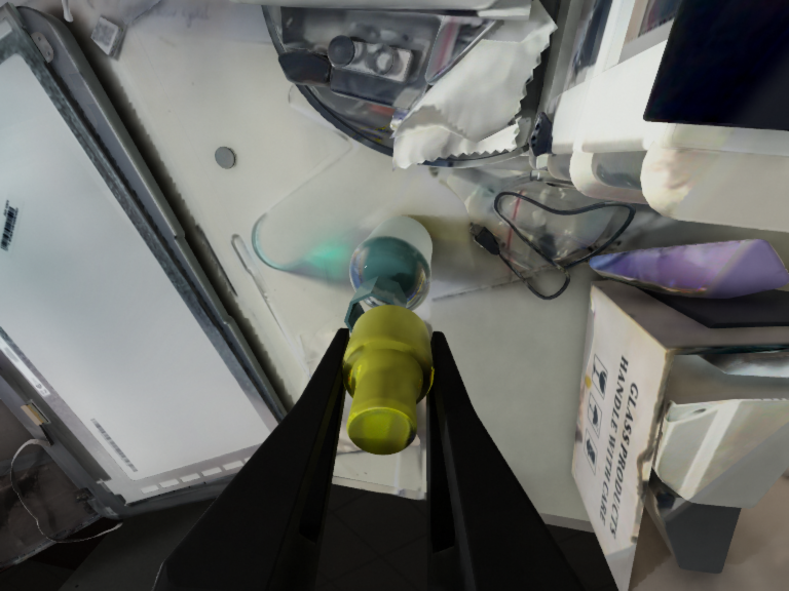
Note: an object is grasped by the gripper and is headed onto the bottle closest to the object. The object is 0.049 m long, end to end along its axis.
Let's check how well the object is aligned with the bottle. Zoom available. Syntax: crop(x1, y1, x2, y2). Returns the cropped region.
crop(280, 250, 490, 460)
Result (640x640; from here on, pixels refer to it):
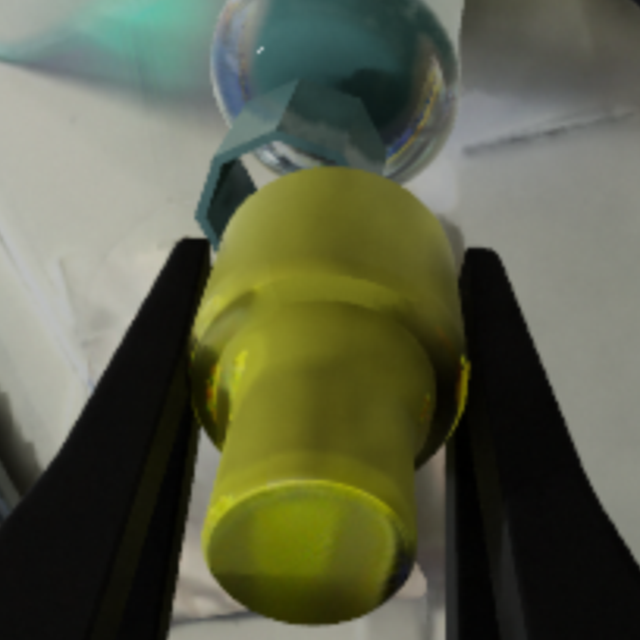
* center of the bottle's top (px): [283, 215]
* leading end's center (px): [335, 276]
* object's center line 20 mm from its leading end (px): [326, 365]
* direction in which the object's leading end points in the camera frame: [0.04, -0.34, 0.94]
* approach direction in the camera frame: [0.11, -0.35, 0.93]
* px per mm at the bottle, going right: 7.7
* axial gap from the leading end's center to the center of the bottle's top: 13.9 mm
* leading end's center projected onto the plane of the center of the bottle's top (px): [348, 227]
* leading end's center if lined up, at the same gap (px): [265, 263]
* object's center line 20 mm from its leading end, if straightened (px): [312, 367]
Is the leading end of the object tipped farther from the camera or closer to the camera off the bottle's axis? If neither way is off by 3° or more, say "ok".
ok
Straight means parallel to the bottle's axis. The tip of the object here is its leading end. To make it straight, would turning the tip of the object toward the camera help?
Yes
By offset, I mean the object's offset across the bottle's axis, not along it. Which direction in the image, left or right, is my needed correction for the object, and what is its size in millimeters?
Left, 8.5 mm
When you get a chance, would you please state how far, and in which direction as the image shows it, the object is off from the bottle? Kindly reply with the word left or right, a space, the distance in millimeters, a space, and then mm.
right 8.5 mm
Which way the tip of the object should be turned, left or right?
It should be turned to the right.
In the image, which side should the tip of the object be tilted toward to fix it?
Right
